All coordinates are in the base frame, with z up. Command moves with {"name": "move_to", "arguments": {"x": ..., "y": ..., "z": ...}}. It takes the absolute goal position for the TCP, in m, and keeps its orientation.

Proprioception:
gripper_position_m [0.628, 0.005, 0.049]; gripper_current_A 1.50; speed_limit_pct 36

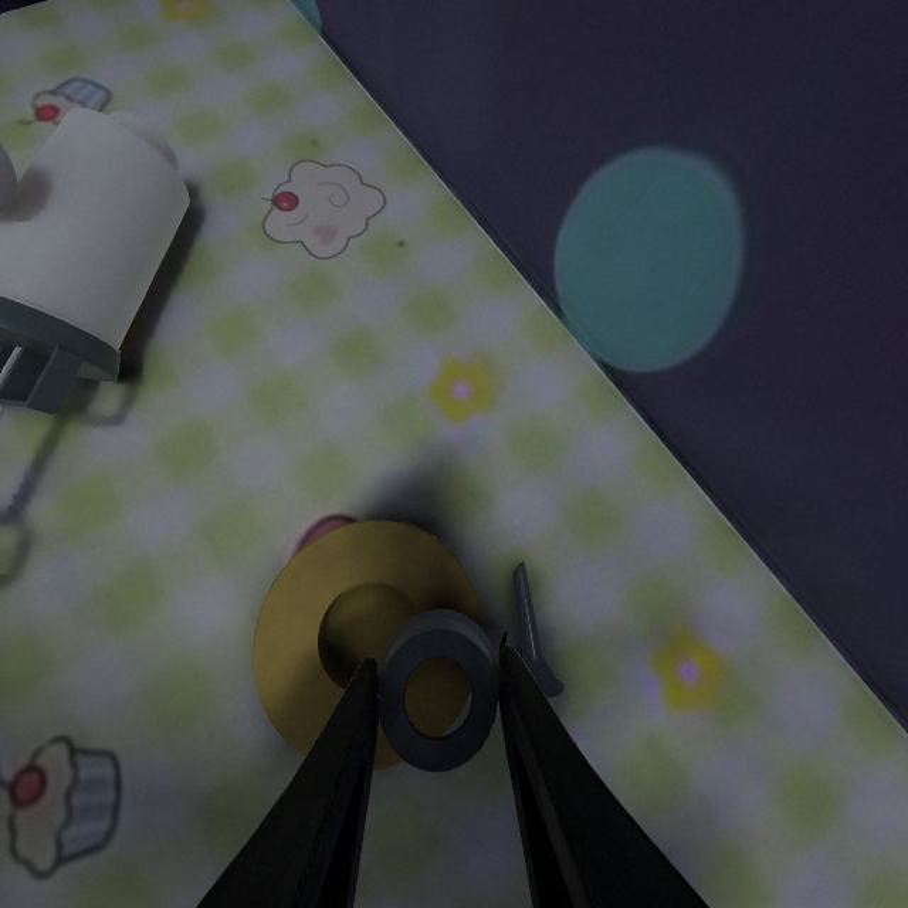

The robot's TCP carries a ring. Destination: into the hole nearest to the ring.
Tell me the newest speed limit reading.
36%
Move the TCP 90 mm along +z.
{"name": "move_to", "arguments": {"x": 0.628, "y": 0.005, "z": 0.139}}
